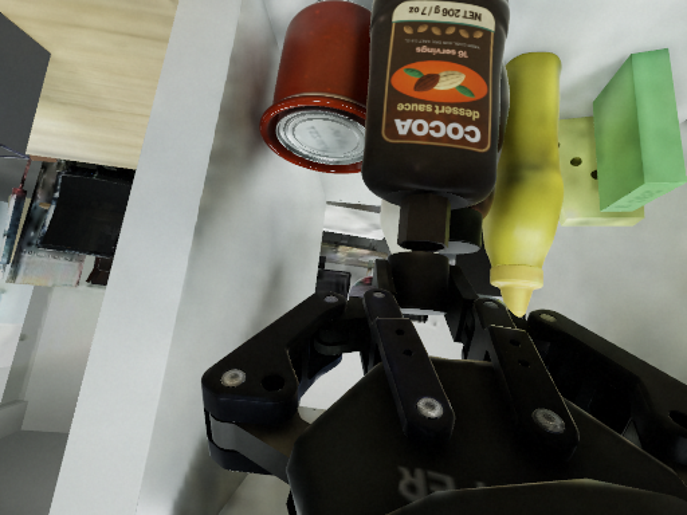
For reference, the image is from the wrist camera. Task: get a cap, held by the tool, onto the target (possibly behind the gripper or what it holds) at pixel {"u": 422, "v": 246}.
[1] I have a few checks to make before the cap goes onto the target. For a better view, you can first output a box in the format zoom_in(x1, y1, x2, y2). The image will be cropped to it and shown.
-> zoom_in(340, 220, 480, 360)
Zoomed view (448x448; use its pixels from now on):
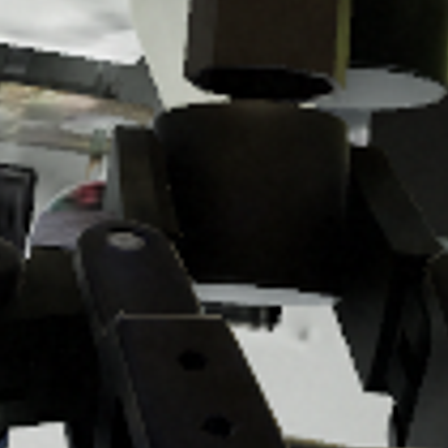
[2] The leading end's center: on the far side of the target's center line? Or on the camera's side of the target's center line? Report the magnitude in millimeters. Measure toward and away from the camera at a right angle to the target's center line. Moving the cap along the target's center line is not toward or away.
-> Can't tell exactly from this view: probably between 6 mm to the camera's side and 7 mm to the far side. I'd look again from closer, or from another side.
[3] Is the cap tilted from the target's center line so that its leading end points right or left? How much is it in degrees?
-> 2° left
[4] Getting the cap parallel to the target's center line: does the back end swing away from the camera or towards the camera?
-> Away
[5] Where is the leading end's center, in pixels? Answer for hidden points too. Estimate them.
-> (248, 125)
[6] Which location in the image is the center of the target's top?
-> (262, 85)
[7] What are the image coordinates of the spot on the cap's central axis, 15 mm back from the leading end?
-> (244, 220)
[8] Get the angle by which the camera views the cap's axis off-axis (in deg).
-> 76
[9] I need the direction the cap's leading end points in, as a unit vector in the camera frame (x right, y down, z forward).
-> [0.09, -0.97, 0.24]
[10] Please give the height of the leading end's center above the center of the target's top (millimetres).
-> 6
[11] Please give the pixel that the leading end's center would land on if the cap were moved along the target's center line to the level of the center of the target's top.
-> (251, 85)
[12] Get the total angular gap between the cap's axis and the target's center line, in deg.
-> 4
